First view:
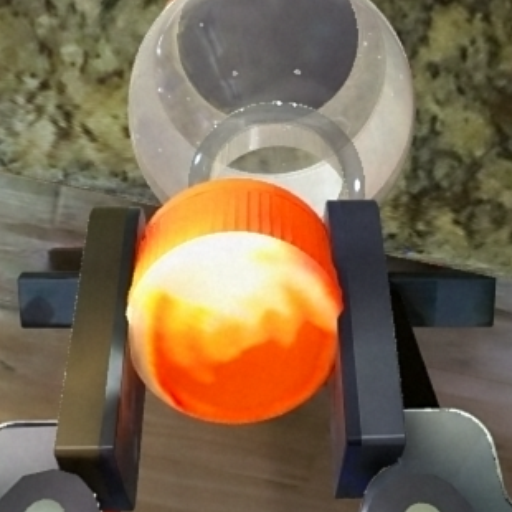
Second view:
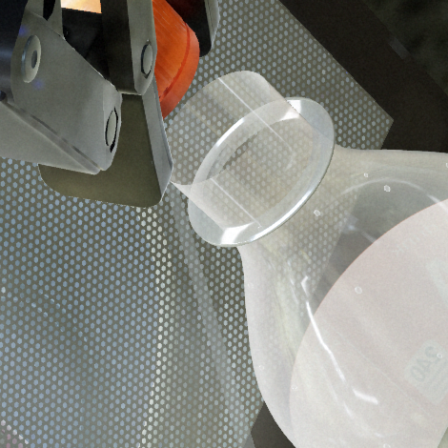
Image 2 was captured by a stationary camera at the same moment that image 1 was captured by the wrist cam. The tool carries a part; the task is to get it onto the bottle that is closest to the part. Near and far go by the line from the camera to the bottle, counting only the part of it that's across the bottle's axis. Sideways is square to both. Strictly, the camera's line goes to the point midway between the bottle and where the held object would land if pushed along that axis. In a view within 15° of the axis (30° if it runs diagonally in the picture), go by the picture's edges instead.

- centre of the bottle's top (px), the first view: (276, 189)
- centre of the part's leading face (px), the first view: (236, 270)
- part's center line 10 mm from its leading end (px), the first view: (236, 307)
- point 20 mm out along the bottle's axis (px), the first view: (279, 232)
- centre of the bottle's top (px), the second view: (257, 168)
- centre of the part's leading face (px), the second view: (129, 86)
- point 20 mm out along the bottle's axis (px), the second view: (190, 105)
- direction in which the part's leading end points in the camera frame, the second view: [0.59, 0.57, 0.58]
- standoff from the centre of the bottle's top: 34.6 mm
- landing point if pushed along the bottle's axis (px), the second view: (247, 197)
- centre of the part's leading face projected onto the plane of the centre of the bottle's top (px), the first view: (240, 188)

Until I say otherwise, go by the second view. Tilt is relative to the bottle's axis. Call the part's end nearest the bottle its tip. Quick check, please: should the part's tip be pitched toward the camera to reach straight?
Yes

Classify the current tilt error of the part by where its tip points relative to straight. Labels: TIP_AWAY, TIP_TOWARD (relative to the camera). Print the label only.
TIP_AWAY

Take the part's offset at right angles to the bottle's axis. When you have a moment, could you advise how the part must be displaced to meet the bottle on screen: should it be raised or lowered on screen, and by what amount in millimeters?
Raised, 5.1 mm

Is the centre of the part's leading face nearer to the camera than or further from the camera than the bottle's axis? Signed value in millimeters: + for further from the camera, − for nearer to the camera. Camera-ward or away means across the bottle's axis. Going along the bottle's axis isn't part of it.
-4.2

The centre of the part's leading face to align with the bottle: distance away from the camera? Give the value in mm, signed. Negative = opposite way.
4.2

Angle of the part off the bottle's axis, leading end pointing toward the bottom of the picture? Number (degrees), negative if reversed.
3

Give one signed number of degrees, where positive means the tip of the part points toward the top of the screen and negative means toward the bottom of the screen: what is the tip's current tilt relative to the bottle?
-3

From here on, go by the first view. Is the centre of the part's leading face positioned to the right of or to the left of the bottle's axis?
left

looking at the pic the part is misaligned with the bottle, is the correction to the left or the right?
to the right

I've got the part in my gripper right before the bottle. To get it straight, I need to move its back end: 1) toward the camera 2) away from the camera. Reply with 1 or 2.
1

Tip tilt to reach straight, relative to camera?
4° away from the camera.

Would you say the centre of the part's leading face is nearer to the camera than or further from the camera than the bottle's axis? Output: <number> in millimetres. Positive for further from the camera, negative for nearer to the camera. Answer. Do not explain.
-0.2

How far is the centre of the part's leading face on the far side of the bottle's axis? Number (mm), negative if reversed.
-0.2
